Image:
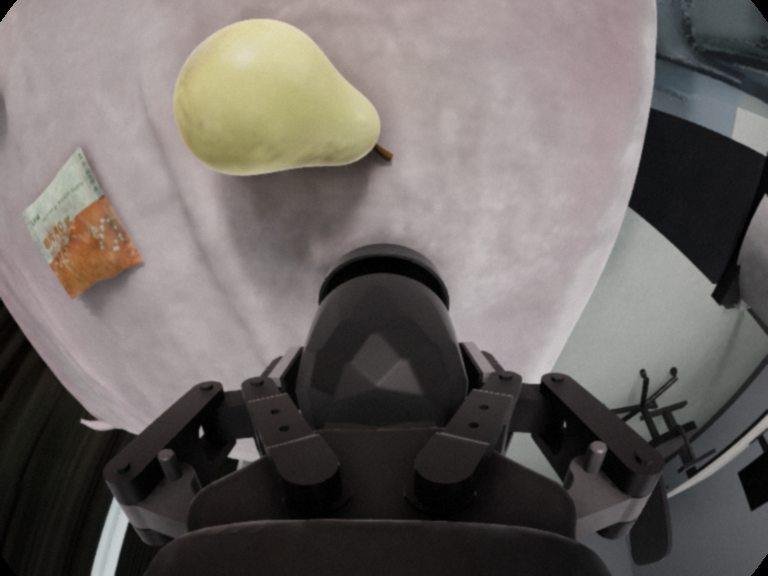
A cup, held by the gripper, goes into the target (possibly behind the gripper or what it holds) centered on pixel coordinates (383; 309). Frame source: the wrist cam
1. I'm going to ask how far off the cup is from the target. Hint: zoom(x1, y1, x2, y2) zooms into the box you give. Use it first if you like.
zoom(130, 156, 550, 576)
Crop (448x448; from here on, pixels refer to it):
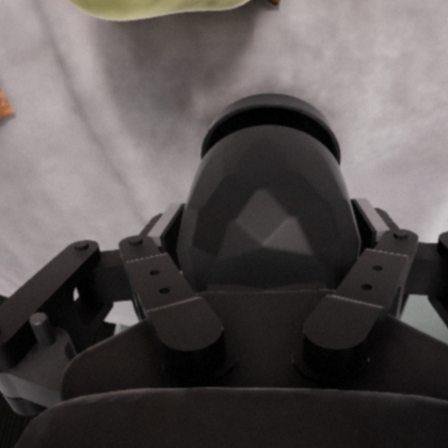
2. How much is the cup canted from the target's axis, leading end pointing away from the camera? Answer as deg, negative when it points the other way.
15
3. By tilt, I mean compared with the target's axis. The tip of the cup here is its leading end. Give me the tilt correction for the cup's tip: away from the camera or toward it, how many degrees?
Toward the camera, 15°
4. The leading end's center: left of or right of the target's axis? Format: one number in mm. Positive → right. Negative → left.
-0.3
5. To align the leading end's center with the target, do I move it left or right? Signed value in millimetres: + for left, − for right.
-0.3
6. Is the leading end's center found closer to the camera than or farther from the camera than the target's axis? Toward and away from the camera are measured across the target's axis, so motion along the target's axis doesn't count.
closer
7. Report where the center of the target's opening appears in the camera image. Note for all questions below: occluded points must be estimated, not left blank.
(270, 164)
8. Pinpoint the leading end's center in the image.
(268, 196)
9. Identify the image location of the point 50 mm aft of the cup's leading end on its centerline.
(269, 266)
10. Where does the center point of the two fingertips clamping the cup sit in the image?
(269, 221)
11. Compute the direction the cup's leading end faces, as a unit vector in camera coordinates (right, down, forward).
[0.00, -0.38, 0.92]
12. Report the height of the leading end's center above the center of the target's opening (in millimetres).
34.8 mm
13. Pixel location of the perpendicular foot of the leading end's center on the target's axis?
(269, 208)
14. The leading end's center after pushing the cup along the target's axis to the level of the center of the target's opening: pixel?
(270, 152)
